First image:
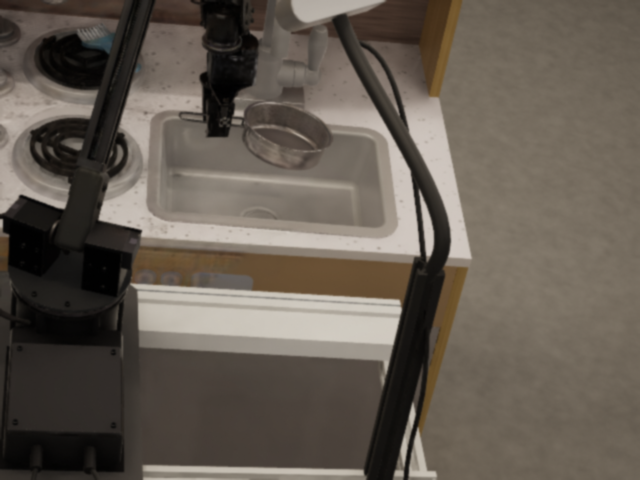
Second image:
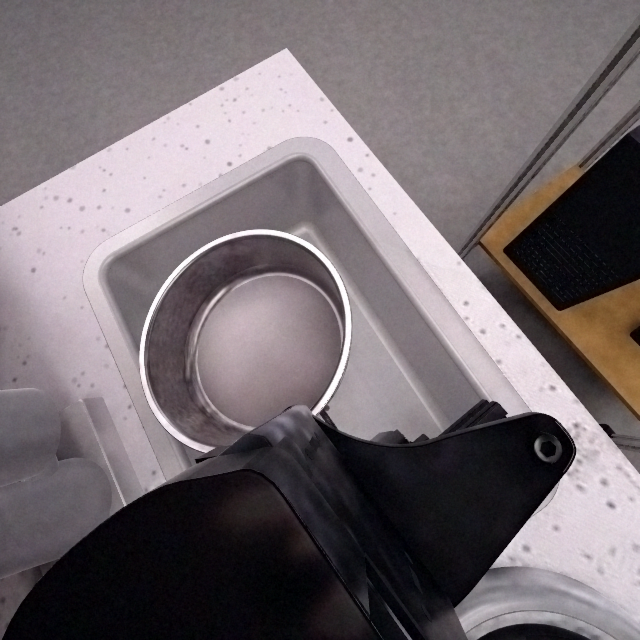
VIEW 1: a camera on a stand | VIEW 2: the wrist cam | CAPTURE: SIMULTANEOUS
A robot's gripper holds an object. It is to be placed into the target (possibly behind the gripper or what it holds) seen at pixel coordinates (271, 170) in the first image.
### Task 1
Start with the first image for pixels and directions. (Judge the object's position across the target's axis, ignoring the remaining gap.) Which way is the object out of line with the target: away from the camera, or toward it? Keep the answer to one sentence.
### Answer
It is out of line away from the camera.

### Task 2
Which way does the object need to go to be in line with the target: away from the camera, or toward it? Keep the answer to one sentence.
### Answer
It needs to go toward the camera.

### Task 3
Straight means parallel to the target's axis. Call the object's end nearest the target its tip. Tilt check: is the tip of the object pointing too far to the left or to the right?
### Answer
left

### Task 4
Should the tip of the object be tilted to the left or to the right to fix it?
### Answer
The tip should be tilted to the right.

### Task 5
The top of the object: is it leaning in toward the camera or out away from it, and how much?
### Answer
Out away from the camera, 9 degrees

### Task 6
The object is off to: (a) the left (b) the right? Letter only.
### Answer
b
